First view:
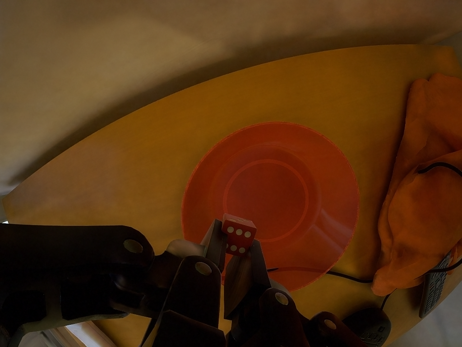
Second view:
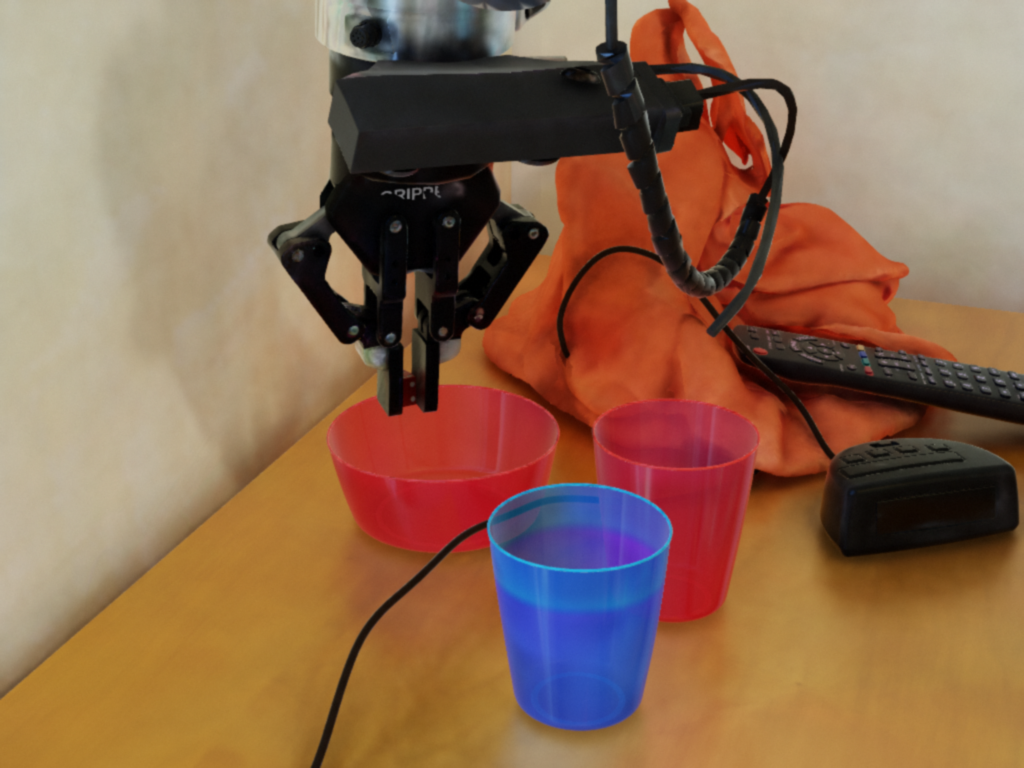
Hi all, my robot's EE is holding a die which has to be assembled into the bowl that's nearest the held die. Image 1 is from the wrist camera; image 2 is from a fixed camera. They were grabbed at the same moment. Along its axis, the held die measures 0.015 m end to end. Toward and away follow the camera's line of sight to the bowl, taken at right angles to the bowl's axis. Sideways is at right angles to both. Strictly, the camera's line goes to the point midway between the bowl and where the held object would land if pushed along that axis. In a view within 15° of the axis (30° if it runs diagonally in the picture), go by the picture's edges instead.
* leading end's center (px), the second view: (400,403)
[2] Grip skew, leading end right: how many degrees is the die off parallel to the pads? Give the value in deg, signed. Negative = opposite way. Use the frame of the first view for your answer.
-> 0
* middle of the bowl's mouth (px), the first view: (278,219)
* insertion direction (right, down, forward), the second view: [0.00, 0.92, 0.39]
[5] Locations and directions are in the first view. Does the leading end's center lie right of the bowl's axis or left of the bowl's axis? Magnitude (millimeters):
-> left, 24.9 mm
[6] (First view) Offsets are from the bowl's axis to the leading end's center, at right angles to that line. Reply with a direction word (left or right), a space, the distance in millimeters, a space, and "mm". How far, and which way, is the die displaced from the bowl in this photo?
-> left 24.9 mm
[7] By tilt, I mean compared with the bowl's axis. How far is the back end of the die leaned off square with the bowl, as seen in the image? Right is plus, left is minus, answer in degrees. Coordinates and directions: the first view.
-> 5°
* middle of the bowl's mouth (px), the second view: (442,432)
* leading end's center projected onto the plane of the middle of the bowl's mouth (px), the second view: (401,448)
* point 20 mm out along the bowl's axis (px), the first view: (286,230)
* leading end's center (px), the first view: (233,230)
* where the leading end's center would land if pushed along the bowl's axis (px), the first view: (233,215)
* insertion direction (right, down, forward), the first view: [0.00, -0.10, 1.00]
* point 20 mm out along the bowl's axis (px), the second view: (442,396)
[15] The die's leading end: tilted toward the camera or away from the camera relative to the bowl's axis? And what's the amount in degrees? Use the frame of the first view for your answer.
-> away, 3°
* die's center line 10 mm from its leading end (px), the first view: (235,236)
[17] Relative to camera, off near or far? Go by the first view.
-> Near
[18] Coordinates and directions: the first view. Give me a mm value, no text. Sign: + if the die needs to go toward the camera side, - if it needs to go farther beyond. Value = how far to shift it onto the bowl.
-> -13.2
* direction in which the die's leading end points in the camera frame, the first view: [-0.06, -0.02, 1.00]
